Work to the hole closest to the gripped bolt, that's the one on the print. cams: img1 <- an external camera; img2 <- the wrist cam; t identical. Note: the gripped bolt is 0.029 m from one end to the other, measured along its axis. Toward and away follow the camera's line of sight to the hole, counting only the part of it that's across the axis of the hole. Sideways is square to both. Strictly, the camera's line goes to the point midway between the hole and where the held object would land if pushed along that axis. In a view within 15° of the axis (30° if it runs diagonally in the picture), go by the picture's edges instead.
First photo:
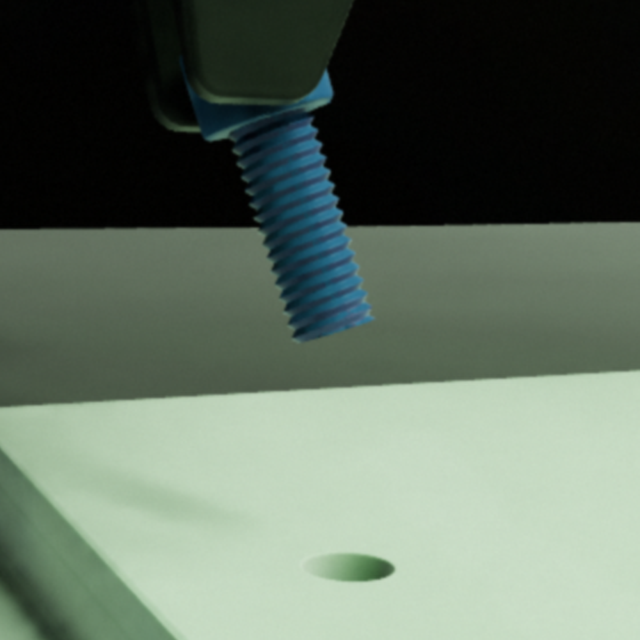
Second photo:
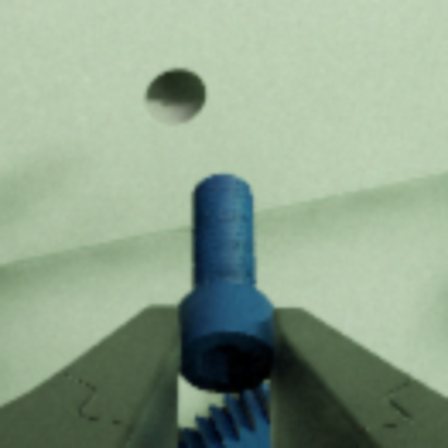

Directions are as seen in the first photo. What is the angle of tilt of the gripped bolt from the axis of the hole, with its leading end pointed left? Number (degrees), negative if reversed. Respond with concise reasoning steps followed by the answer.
Leading end at (334, 332)
20 mm back along its center line: (271, 124)
If it were straight, that would be at (344, 113)
The difference has a component of 72.7 px left
At about 10.9 px/mm, that's 72.7 / 10.9 = 6.7 mm
Its back end leans asin(6.7 / 20) = 20° that way, so its leading end points right
Answer: -20
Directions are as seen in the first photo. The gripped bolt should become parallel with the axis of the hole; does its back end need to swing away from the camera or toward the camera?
Toward
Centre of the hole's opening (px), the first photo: (348, 565)
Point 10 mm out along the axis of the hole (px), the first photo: (352, 468)
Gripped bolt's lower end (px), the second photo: (222, 194)
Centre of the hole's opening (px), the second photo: (175, 98)
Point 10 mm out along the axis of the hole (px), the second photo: (193, 130)
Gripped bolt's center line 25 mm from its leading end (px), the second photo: (226, 341)
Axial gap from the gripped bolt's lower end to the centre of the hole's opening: 23.6 mm
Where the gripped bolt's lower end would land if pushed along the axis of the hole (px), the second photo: (178, 114)
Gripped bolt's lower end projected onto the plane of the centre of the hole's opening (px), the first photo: (323, 569)
